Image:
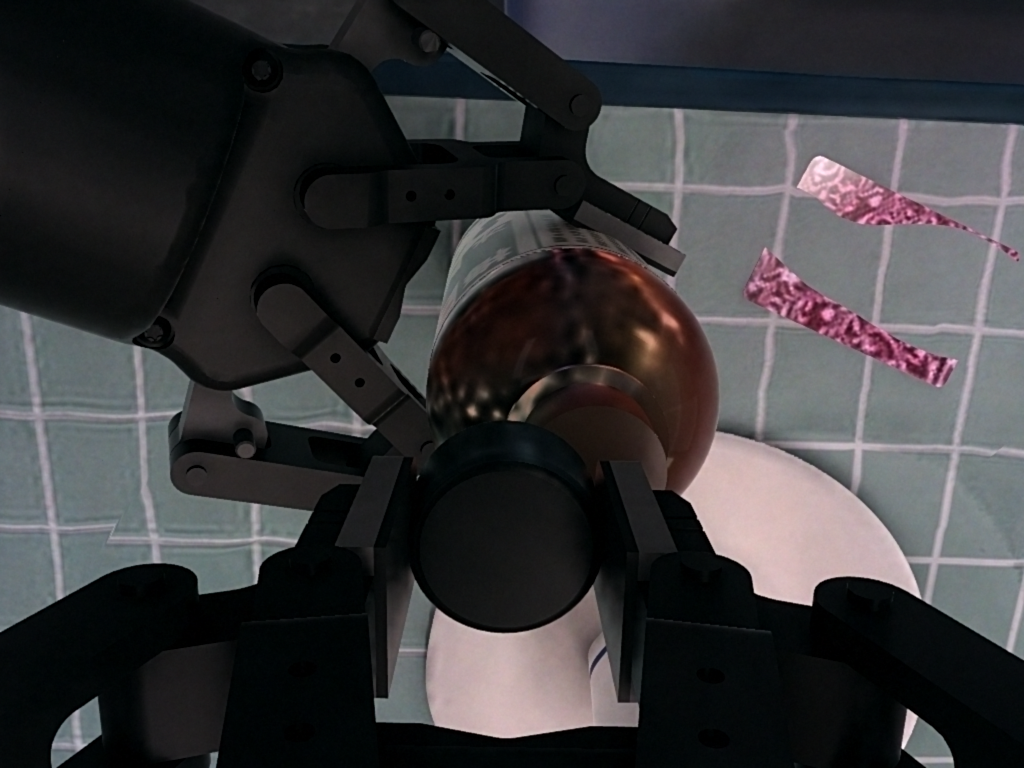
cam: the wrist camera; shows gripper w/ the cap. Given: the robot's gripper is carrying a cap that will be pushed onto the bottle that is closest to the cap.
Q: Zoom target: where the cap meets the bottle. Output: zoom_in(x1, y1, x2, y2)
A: zoom_in(270, 150, 850, 730)
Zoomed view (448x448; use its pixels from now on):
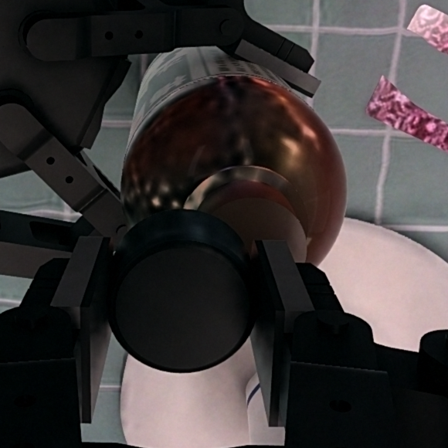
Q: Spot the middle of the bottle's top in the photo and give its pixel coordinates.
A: (250, 251)
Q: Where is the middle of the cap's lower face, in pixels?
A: (181, 274)
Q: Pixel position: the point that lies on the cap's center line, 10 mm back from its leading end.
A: (181, 295)
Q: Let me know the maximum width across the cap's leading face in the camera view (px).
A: 141
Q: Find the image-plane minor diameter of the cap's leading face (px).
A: 129
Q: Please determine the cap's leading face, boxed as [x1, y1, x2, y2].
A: [111, 208, 251, 337]
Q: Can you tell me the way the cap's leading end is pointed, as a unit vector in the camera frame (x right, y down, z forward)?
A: [-0.01, -0.30, 0.96]
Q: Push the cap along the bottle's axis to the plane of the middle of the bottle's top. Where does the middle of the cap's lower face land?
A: (181, 267)
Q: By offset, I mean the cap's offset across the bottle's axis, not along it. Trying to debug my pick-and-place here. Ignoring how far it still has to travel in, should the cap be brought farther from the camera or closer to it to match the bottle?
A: Closer
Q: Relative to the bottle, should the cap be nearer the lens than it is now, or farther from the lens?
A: Nearer
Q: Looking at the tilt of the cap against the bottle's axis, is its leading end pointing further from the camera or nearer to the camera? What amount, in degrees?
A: 1° nearer
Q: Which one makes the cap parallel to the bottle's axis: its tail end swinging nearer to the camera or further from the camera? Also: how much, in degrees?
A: 1° nearer
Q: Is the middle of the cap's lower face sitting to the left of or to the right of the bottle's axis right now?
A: Left
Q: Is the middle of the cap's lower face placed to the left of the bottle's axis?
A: Yes
